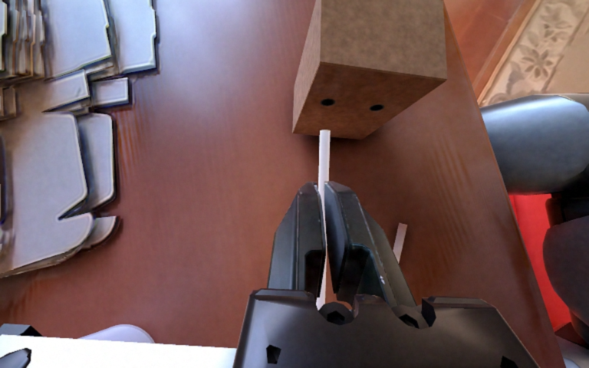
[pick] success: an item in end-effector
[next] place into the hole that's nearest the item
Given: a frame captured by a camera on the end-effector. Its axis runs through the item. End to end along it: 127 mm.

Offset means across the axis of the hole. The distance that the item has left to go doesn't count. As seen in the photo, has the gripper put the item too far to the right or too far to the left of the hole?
It has put it too far to the left.
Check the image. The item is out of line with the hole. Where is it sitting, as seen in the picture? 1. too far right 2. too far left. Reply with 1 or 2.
2
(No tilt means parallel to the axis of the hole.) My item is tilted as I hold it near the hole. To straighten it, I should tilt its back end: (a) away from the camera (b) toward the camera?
b
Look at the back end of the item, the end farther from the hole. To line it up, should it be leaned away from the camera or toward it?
Toward it
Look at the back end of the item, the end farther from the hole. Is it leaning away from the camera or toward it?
Away
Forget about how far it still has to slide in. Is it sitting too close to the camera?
No
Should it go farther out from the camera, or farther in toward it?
Farther in toward the camera, 4.7 mm.
